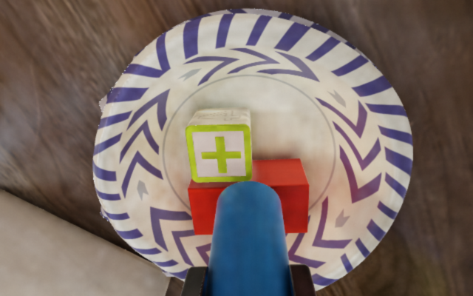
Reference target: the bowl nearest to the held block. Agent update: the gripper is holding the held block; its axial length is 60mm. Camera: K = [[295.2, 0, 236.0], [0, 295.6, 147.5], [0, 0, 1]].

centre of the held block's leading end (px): [248, 206]
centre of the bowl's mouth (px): [250, 187]
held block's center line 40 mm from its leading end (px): [248, 285]
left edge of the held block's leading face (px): [216, 205]
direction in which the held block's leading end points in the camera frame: [0.03, -0.52, 0.86]
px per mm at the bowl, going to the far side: 1.8
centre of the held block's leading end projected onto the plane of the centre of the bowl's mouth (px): [248, 198]
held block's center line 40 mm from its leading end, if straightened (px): [247, 274]
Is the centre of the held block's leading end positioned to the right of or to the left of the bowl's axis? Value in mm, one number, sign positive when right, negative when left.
-1
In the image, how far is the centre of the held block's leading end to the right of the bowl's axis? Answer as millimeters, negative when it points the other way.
-1
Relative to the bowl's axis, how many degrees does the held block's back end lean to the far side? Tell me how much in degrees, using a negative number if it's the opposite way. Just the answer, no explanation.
8
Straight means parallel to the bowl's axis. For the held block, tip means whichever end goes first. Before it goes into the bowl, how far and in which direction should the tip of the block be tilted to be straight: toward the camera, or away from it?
8° away from the camera
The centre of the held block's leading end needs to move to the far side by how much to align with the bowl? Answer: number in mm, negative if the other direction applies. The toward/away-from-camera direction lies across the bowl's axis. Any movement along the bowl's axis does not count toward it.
-6
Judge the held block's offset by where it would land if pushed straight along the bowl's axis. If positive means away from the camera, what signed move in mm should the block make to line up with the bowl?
-6 mm
